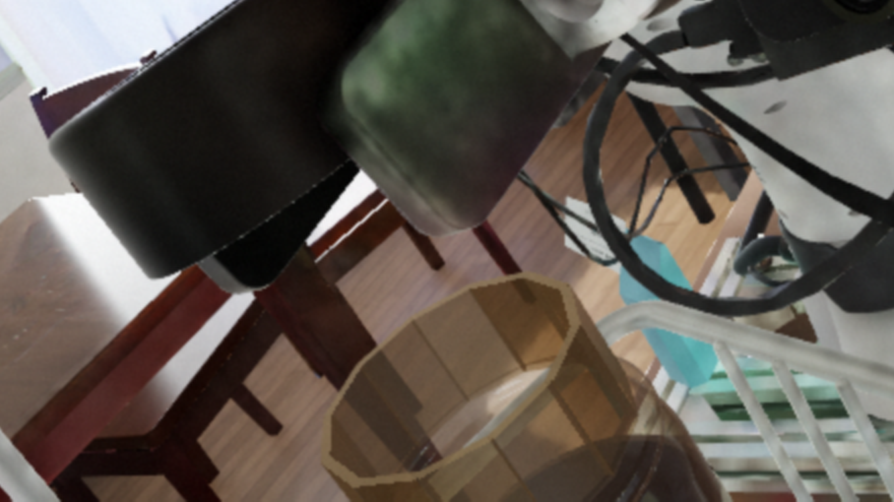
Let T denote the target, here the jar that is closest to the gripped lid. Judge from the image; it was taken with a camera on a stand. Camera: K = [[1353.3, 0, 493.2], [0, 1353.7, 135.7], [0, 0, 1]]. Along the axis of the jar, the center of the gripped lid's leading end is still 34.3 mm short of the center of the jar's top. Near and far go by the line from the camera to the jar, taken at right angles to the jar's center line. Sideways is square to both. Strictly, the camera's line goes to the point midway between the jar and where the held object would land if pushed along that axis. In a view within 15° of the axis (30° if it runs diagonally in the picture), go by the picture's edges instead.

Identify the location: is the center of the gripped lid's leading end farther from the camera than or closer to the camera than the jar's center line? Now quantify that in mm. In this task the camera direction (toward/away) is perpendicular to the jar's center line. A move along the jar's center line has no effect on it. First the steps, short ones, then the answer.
Bottom at (302, 160), jar at (447, 371)
Gap along the axis ≈ 34.3 mm
Pushed straight on, it lands at (447, 371)
Its miss has a component of 0.1 px closer to the camera
Scale that way ≈ 3.78 px/mm
Offset = 0.1 / 3.78 = 0.0 mm
Answer: 0.0 mm
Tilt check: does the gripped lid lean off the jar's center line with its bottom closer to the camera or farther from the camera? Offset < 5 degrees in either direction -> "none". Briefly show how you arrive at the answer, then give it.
Bottom at (302, 160)
10 mm back along its center line: (251, 93)
If it were straight, that would be at (256, 93)
The difference has a component of 3.9 px farther from the camera
At about 2.17 px/mm, that's 3.9 / 2.17 = 1.8 mm
Its upper end leans asin(1.8 / 10) = 10° that way, so its bottom points closer to the camera
Answer: Closer
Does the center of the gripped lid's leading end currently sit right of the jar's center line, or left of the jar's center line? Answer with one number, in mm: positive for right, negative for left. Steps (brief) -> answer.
Bottom at (302, 160), jar at (447, 371)
Gap along the axis ≈ 34.3 mm
Pushed straight on, it lands at (447, 371)
Its miss has a component of 0.3 px right
Scale that way ≈ 7.87 px/mm
Offset = 0.3 / 7.87 = 0.0 mm
Answer: 0.0
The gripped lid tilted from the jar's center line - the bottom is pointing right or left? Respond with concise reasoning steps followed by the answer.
Bottom at (302, 160)
10 mm back along its center line: (251, 93)
If it were straight, that would be at (256, 93)
The difference has a component of 3.9 px left
At about 8.64 px/mm, that's 3.9 / 8.64 = 0.5 mm
Its upper end leans asin(0.5 / 10) = 3° that way, so its bottom points right
Answer: Right
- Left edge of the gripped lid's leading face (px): (148, 275)
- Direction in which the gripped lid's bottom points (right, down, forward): [0.57, 0.80, 0.20]
